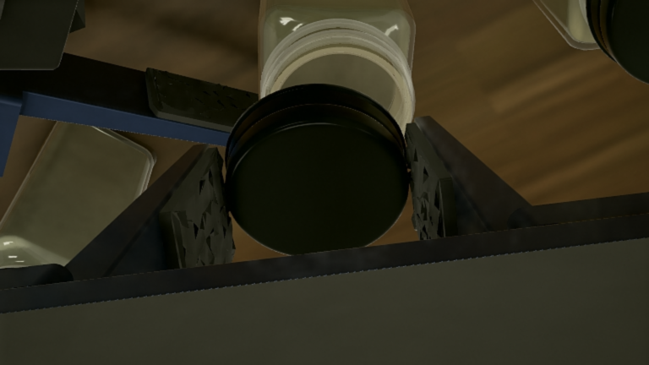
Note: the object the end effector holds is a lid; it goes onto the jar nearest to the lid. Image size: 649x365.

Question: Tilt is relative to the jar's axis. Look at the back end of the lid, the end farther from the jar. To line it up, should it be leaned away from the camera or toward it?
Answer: Toward it

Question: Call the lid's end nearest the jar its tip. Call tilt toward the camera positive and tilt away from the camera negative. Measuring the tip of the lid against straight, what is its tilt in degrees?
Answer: +6°

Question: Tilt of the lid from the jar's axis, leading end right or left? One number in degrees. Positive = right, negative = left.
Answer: 1

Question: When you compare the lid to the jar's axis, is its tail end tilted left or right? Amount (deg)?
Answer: 1 degree left

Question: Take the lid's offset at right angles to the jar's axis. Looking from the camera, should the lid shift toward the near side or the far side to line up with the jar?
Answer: Near side

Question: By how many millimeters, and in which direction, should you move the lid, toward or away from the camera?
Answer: 4.4 mm toward the camera

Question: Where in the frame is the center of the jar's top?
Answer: x=339, y=115

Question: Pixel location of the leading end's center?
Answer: x=316, y=159

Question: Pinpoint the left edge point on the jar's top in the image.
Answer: x=264, y=121

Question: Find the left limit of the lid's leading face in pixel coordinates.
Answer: x=226, y=166

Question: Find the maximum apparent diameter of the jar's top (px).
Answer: 149

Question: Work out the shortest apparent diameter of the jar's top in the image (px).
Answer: 131

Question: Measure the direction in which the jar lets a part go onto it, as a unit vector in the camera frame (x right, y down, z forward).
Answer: [-0.04, -0.55, 0.84]

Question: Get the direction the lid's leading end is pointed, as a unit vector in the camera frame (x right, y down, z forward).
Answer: [-0.03, -0.63, 0.78]

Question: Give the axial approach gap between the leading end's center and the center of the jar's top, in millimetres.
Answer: 12.3

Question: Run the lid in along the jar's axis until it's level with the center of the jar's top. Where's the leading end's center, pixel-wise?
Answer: x=314, y=133
